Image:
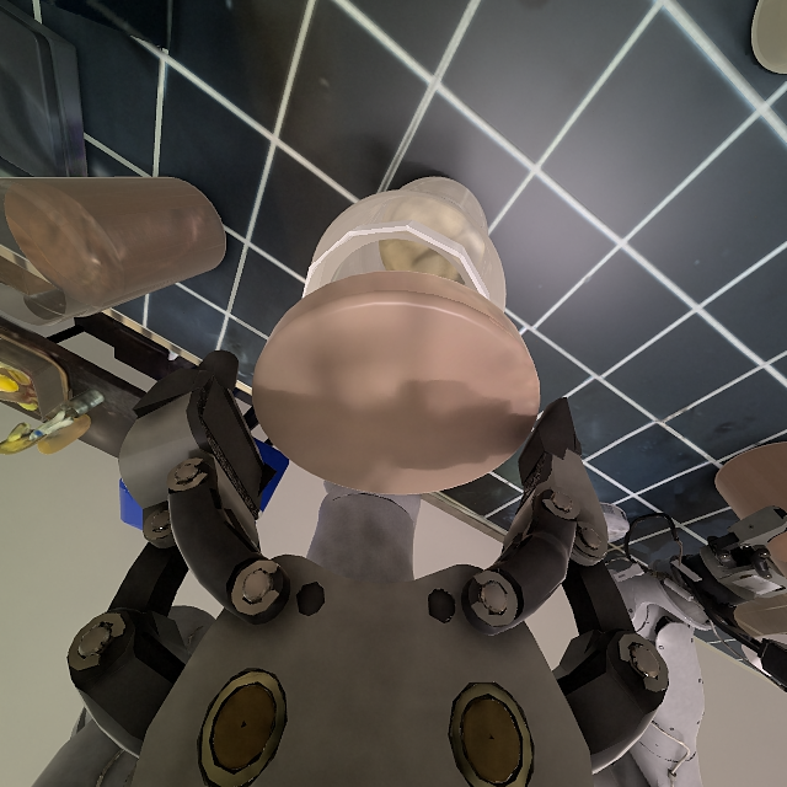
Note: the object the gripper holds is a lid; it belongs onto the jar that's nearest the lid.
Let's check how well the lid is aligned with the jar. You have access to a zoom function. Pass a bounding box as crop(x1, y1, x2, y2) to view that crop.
crop(140, 70, 590, 520)
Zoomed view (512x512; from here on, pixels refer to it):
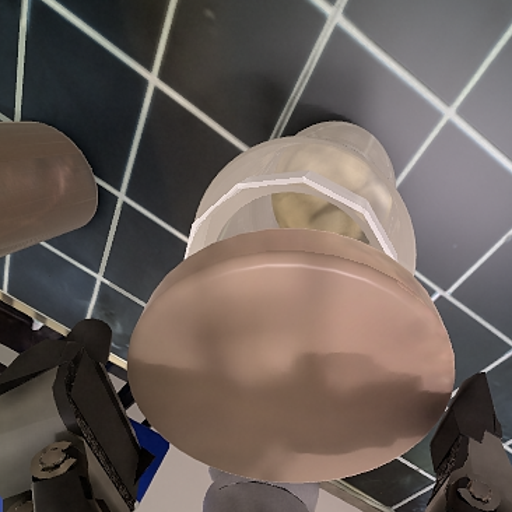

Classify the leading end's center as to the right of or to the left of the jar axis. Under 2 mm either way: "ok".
right

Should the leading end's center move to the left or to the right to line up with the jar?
left

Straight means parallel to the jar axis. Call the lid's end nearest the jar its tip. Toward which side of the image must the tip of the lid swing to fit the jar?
Right

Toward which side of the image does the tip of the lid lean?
Left

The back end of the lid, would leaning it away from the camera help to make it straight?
No

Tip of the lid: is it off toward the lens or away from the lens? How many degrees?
Toward the lens, 4°

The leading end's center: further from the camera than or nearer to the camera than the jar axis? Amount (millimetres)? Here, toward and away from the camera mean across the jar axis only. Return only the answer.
20.7 mm further

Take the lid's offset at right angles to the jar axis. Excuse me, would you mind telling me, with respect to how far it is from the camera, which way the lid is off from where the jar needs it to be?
Too far from the camera
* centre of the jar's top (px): [285, 300]
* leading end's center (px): [290, 369]
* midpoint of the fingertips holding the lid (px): [289, 358]
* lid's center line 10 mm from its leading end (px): [289, 389]
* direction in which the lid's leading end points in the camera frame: [0.03, -0.69, 0.73]
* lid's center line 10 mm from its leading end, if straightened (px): [285, 386]
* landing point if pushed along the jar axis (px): [295, 354]
